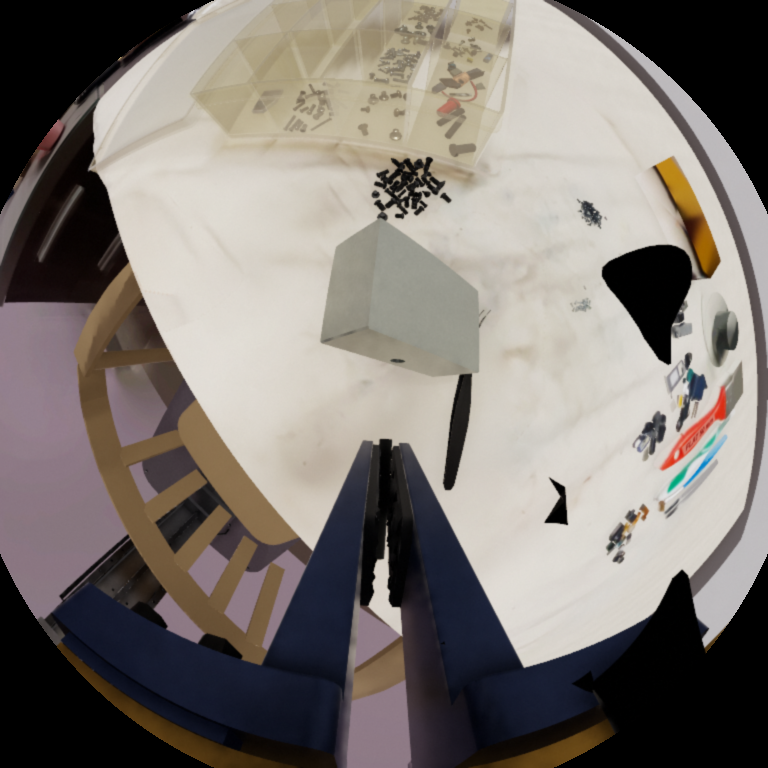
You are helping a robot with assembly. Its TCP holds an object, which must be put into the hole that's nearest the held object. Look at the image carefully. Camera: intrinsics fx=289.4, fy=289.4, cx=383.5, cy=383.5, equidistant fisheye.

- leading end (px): [385, 439]
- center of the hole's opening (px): [397, 360]
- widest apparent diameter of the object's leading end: 13 px
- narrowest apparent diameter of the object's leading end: 1 px
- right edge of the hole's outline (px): [405, 361]
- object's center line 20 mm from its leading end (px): [382, 493]
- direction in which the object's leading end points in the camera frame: [0.07, -0.97, 0.25]
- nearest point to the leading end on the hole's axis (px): [391, 439]
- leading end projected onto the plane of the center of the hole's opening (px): [392, 360]

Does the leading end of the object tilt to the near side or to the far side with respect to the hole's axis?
far side

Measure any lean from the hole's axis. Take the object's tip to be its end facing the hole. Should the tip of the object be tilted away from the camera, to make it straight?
No

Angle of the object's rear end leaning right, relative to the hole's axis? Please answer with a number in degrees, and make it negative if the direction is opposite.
1
